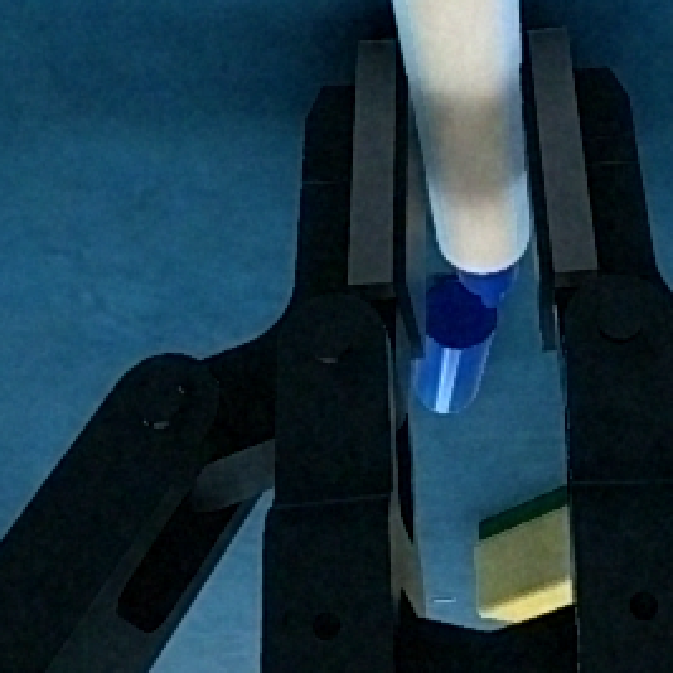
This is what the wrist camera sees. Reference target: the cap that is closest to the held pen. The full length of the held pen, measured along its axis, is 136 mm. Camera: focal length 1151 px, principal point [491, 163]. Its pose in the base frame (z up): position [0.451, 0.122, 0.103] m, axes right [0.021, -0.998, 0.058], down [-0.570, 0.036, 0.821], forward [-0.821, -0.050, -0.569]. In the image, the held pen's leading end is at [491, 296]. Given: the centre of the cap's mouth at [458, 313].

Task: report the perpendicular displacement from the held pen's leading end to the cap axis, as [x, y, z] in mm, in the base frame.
[0.4, 5.3, -0.1]
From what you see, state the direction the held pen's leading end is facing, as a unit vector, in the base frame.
[-1.00, -0.08, -0.02]
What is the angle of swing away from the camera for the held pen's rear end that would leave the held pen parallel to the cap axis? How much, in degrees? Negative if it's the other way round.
3
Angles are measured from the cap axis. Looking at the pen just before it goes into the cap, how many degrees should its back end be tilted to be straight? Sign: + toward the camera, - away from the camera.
-3°
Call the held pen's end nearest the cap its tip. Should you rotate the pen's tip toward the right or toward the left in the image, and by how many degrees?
Toward the left, 9°
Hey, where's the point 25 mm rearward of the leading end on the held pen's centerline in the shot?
[482, 224]
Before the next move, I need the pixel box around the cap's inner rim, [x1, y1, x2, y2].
[421, 281, 494, 346]
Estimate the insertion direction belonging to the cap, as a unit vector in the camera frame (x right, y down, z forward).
[-0.10, 0.57, 0.81]
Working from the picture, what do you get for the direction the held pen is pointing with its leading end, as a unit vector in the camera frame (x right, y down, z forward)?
[0.05, 0.55, 0.83]
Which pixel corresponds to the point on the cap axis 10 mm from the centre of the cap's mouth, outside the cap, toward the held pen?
[462, 286]
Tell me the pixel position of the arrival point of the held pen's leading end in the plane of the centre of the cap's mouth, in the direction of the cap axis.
[487, 313]
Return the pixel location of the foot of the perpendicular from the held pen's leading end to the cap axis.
[460, 296]
